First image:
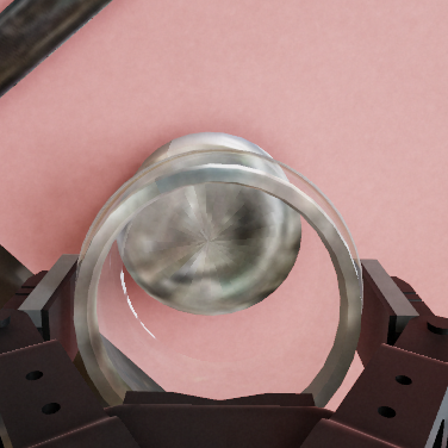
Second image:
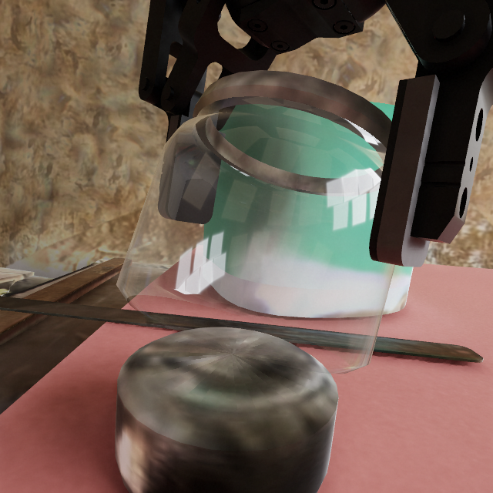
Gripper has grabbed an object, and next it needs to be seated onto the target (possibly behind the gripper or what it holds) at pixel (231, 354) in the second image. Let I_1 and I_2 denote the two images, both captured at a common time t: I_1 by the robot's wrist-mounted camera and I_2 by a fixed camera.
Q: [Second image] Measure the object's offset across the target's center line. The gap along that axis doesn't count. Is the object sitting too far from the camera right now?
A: No

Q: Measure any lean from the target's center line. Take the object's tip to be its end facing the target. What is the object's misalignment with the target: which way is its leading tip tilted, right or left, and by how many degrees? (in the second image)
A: Left, 12 degrees

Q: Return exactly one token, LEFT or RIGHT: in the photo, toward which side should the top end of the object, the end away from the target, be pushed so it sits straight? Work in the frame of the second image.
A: LEFT

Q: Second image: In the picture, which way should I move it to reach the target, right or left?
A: left

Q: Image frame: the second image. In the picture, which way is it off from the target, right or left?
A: right

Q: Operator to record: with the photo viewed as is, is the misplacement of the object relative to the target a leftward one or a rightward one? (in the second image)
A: Rightward

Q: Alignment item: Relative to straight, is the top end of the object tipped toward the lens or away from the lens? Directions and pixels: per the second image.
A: The top end is tipped 13° away from the lens.

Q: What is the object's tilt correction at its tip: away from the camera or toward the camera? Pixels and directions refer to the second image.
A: The tip needs 13° away from the camera.
